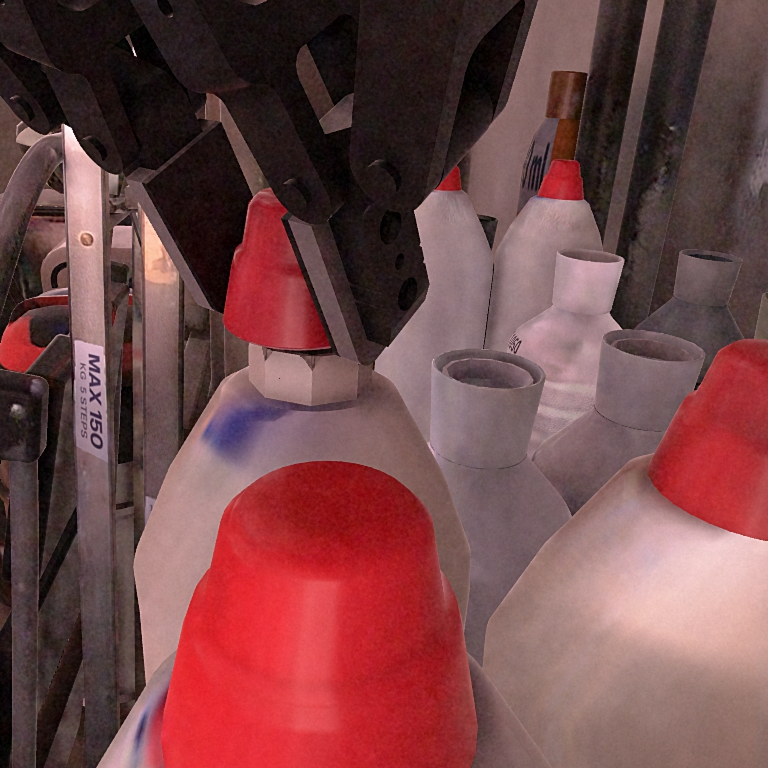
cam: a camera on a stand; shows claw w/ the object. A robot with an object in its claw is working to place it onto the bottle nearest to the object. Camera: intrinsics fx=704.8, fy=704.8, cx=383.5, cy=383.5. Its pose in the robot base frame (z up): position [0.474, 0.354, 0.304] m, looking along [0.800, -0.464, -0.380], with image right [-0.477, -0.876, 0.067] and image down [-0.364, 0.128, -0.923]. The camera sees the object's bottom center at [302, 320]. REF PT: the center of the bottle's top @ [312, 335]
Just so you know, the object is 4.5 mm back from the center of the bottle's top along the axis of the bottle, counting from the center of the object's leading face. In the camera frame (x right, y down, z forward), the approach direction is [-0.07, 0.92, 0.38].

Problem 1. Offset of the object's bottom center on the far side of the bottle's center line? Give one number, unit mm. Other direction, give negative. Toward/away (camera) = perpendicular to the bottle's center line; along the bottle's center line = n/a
-3.1
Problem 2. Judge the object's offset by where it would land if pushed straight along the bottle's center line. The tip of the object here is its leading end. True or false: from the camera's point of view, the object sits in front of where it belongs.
True
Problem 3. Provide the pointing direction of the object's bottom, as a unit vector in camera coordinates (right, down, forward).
[-0.03, 0.89, 0.45]
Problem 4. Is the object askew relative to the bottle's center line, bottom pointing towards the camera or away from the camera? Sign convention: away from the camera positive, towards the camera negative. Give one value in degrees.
4
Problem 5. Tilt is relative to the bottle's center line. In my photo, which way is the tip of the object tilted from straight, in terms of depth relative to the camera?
Away from the camera
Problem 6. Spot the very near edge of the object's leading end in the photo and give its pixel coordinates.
[301, 352]
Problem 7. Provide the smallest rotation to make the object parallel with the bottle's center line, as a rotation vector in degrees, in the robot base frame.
[4, 3, 0]
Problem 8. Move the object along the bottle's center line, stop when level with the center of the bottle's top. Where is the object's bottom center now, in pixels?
[302, 339]
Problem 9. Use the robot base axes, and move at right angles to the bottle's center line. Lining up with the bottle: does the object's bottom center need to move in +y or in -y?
-y
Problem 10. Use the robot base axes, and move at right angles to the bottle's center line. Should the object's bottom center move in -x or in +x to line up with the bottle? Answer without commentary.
+x
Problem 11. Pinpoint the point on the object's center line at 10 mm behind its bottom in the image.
[301, 277]
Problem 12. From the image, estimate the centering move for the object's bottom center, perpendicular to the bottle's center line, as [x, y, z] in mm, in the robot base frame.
[2.0, -3.2, 0.0]
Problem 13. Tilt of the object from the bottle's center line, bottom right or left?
right
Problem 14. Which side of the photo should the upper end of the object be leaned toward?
The right.
